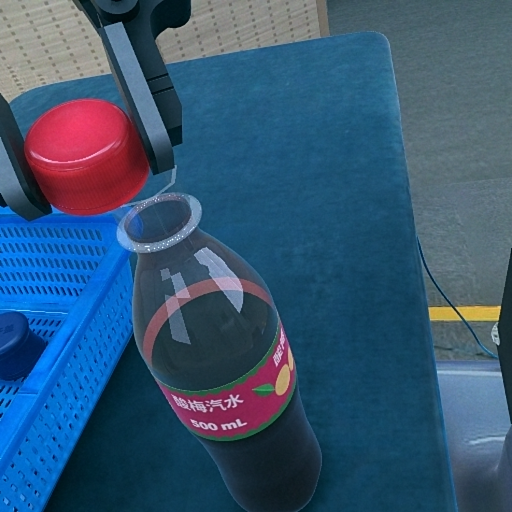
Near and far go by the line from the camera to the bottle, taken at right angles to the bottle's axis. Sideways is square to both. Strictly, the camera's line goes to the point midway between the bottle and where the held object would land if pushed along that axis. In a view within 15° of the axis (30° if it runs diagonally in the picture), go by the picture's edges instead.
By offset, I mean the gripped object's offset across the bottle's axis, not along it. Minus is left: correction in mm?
11.2 mm

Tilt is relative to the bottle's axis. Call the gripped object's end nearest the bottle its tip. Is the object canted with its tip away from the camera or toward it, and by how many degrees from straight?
Tip away from the camera, 15°

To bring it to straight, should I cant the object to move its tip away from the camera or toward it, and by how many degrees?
Tip toward the camera, 15°

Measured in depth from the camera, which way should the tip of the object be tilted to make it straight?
Toward the camera

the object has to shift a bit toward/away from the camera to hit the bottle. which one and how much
away, 8.0 mm

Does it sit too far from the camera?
No.

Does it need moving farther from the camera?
Yes.

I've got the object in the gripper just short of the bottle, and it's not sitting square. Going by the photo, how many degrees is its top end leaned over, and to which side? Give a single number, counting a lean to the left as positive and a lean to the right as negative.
-2°

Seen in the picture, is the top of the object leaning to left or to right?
right
